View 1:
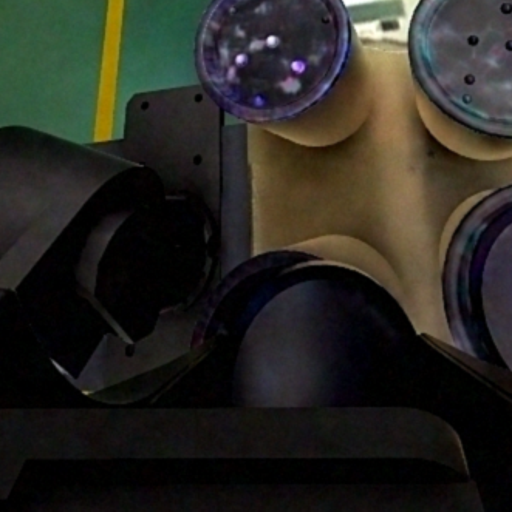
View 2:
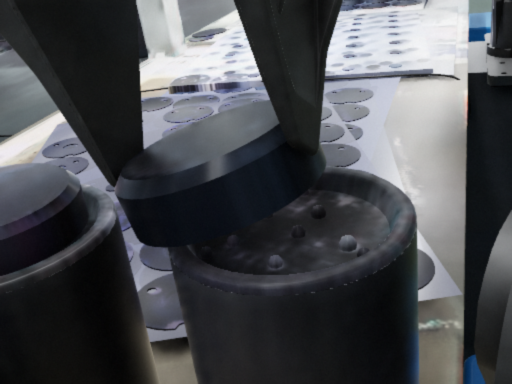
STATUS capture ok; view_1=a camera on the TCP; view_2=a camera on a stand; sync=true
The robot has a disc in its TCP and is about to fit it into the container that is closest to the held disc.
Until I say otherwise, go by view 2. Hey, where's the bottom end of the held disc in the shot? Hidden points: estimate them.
(229, 192)
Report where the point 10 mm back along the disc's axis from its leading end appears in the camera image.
(216, 161)
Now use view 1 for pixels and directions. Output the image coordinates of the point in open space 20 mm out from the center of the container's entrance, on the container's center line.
(264, 395)
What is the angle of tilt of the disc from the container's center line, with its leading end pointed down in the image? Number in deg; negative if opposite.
1
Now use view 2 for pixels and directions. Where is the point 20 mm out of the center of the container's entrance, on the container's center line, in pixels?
(281, 150)
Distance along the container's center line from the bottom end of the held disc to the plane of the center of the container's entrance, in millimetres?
8.7 mm
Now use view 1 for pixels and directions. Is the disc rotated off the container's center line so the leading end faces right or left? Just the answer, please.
left
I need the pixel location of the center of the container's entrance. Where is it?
(284, 372)
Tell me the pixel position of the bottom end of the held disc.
(323, 366)
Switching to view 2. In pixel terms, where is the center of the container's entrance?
(288, 214)
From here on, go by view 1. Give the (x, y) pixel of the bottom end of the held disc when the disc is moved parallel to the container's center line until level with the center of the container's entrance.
(329, 357)
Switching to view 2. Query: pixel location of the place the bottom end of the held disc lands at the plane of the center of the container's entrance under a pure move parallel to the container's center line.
(234, 218)
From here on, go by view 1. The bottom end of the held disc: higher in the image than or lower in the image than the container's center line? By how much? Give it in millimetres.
5.1 mm higher
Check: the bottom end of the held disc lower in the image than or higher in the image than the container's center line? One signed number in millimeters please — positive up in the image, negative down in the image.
5.1
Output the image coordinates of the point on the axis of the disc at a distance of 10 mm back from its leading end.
(324, 376)
